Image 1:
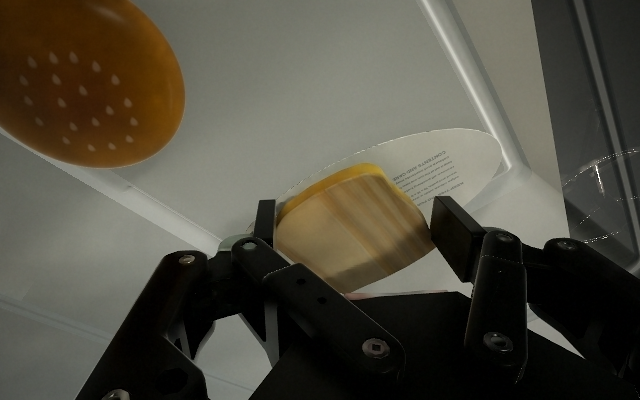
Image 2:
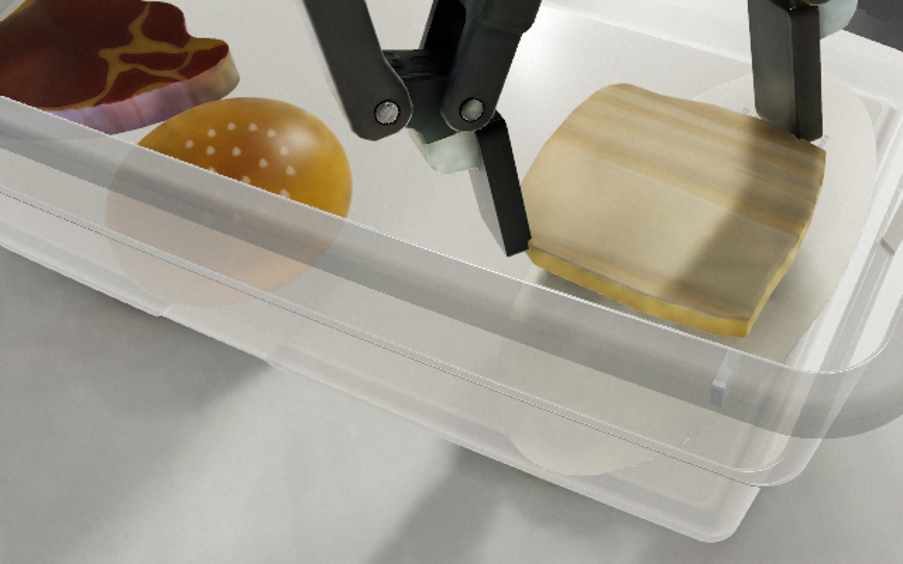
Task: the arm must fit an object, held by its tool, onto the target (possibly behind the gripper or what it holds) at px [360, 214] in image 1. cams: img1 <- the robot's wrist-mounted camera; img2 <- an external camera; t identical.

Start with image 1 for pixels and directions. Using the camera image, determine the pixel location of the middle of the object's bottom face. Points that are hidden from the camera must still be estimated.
(352,229)
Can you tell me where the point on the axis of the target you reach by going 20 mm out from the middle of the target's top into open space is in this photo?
(366,243)
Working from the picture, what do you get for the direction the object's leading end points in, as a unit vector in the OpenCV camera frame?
[-0.08, -0.65, 0.75]
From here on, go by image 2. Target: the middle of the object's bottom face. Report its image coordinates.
(664,208)
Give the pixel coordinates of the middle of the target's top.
(695,248)
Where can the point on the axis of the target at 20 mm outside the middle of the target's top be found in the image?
(698,199)
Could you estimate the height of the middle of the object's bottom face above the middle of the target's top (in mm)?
15.0 mm
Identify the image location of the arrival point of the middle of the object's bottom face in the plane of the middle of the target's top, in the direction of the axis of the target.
(663,244)
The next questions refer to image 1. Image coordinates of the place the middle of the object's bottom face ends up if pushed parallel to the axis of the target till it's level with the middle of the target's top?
(347,207)
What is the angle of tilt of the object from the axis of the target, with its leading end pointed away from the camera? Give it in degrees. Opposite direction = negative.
0
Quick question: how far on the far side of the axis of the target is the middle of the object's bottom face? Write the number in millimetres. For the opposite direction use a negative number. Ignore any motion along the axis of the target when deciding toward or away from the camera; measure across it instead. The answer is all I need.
-6.2
